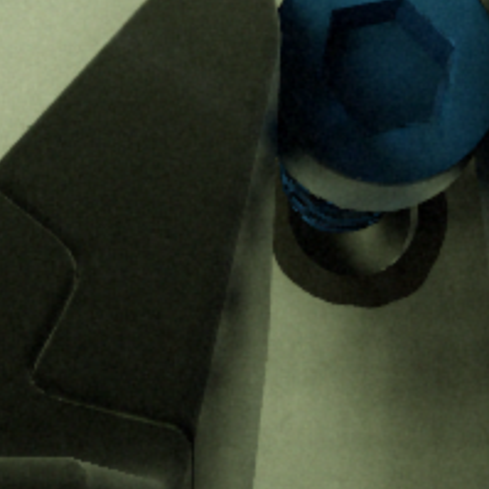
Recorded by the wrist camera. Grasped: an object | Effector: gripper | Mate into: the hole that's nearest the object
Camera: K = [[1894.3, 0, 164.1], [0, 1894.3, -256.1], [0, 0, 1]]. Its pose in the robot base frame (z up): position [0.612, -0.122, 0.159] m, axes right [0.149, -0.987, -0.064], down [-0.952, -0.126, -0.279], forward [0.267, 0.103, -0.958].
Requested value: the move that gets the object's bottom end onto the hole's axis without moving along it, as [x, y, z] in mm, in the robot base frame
[-2.3, -1.2, 0.0]
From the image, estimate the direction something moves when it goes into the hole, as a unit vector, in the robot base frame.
[0.00, 0.00, -1.00]
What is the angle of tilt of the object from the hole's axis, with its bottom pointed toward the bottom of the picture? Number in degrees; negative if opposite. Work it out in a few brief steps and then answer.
Bottom at (339, 170)
20 mm back along its center line: (370, 99)
If it were straight, that would be at (348, 147)
The difference has a component of 48.6 px toward the top of the picture
At about 17.8 px/mm, that's 48.6 / 17.8 = 2.7 mm
Its top leans asin(2.7 / 20) = 8° that way, so its bottom points toward the bottom of the picture
=> 8
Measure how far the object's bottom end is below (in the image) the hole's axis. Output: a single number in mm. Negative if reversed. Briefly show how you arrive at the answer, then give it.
Bottom at (339, 170), hole at (353, 208)
Gap along the axis ≈ 2.0 mm
Pushed straight in, it lands at (339, 171)
Its miss has a component of 36.9 px toward the top of the picture
Scale that way ≈ 15.14 px/mm
Offset = 36.9 / 15.14 = 2.4 mm
=> -2.4
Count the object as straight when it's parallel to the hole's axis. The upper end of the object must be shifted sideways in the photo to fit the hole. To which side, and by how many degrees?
Left, 4°
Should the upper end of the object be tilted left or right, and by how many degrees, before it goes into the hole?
Left, 4 degrees
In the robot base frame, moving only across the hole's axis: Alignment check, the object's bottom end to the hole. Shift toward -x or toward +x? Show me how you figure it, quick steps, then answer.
Move to the right ≈ 0.9 mm, along [0.15, -0.99, 0.00]
Move toward the bottom of the picture ≈ 2.4 mm, along [-0.99, -0.15, 0.00]
x: 0.9 × 0.15 + 2.4 × -0.99 = -2.2 mm
=> -x
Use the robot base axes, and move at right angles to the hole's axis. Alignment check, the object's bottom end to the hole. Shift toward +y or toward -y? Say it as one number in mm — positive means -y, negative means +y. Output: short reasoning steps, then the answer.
Move to the right ≈ 0.9 mm, along [0.15, -0.99, 0.00]
Move toward the bottom of the picture ≈ 2.4 mm, along [-0.99, -0.15, 0.00]
y: 0.9 × -0.99 + 2.4 × -0.15 = -1.3 mm
=> 1.3
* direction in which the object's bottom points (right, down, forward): [0.00, 0.41, 0.91]
